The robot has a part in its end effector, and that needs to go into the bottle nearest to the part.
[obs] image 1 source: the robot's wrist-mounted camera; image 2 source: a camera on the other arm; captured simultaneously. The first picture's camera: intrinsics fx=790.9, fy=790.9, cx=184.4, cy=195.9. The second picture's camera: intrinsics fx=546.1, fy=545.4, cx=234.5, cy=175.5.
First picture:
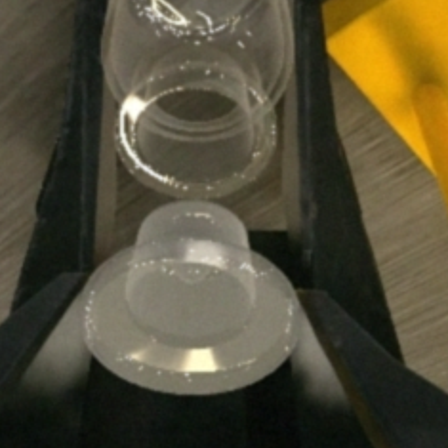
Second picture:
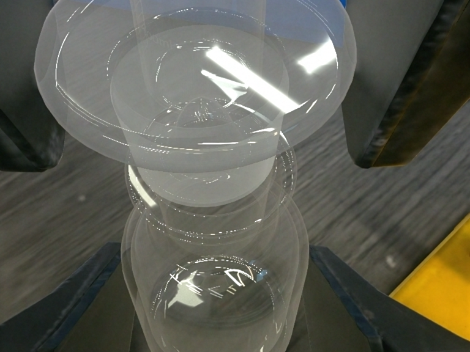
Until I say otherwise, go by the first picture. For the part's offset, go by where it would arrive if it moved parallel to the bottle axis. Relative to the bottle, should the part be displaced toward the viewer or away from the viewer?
Toward the viewer
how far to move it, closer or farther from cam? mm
closer, 11 mm
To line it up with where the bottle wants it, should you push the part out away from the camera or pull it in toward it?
Pull in
